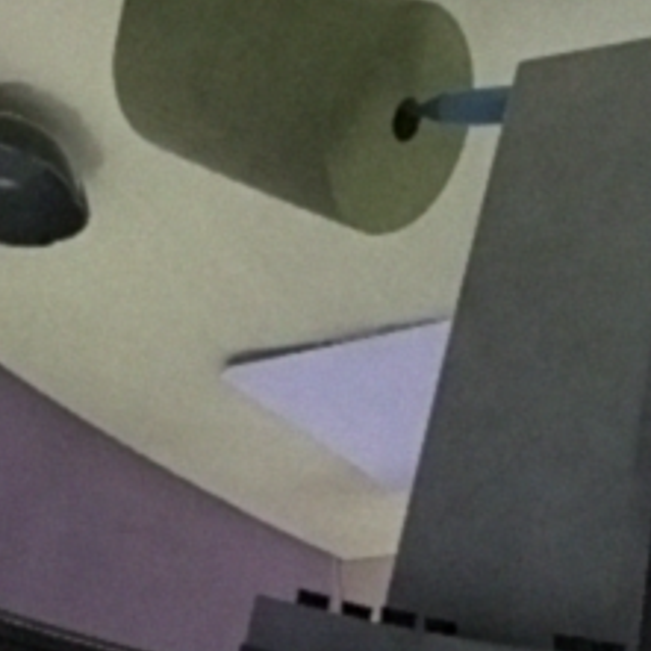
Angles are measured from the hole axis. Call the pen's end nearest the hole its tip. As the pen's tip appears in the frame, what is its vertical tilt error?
Tip tilted down

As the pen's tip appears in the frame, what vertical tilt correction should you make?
Tip tilted up

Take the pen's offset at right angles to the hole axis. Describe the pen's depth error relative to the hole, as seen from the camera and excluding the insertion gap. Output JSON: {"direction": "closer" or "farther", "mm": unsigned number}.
{"direction": "closer", "mm": 2.1}

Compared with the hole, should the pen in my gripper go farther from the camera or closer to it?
It should go farther from the camera.

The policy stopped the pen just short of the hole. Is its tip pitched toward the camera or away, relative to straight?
Its tip is pitched away from the camera.

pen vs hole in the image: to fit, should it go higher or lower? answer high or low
low

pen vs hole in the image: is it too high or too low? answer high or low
high
